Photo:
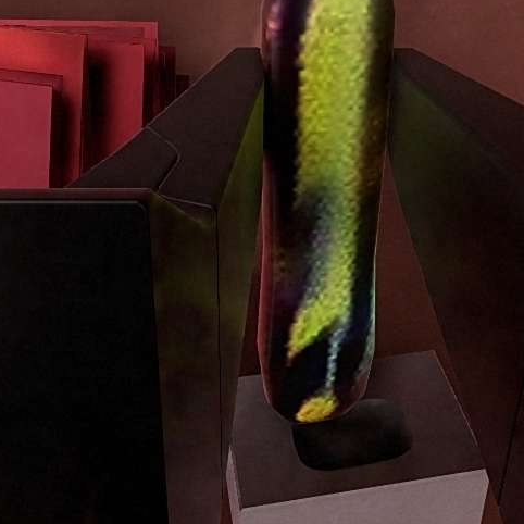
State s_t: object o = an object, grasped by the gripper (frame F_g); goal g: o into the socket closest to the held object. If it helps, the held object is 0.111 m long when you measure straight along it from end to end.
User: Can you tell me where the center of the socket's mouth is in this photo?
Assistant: (351, 432)

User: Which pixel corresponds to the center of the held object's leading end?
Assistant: (312, 412)

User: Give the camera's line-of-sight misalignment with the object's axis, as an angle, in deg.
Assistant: 40.6 degrees

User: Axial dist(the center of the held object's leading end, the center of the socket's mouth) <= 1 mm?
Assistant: No

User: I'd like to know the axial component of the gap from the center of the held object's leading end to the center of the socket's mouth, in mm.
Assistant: 3.7 mm

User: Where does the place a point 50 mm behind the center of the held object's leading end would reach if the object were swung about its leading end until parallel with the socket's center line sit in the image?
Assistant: (322, 182)

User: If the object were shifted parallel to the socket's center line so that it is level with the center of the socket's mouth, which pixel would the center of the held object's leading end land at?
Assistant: (312, 425)

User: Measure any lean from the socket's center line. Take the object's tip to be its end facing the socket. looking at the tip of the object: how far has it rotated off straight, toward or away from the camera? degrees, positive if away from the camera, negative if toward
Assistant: -3.8°

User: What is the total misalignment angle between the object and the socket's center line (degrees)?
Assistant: 3.8 degrees

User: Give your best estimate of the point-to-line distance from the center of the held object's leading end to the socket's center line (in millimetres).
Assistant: 7.1 mm
